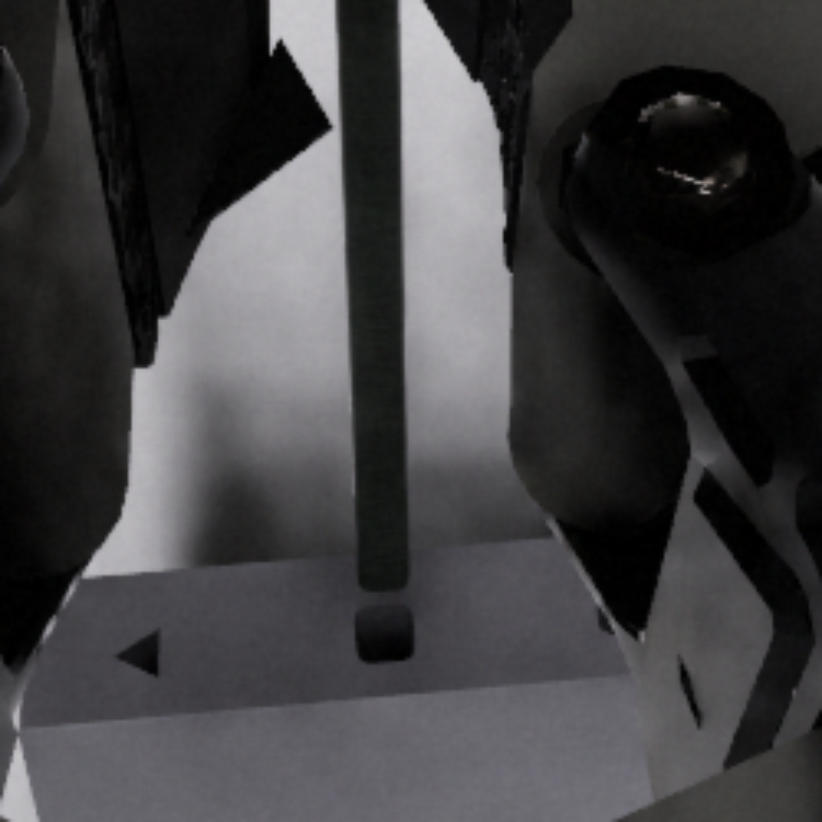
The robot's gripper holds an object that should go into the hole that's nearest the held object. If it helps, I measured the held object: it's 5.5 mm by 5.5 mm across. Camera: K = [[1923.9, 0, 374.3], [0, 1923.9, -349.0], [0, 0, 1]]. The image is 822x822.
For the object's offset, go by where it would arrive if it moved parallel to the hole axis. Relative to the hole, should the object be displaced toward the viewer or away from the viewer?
Toward the viewer

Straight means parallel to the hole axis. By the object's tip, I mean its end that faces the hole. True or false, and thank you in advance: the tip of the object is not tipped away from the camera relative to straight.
False

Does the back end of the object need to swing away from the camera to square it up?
Yes

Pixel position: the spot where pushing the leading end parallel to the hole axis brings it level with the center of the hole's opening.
(383, 573)

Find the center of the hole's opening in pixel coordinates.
(384, 633)

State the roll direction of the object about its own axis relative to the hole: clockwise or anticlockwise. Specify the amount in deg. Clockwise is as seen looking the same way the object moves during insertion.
Clockwise, 3°

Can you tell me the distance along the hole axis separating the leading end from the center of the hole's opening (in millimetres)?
1 mm

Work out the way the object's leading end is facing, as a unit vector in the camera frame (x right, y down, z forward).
[0.02, 0.79, 0.61]
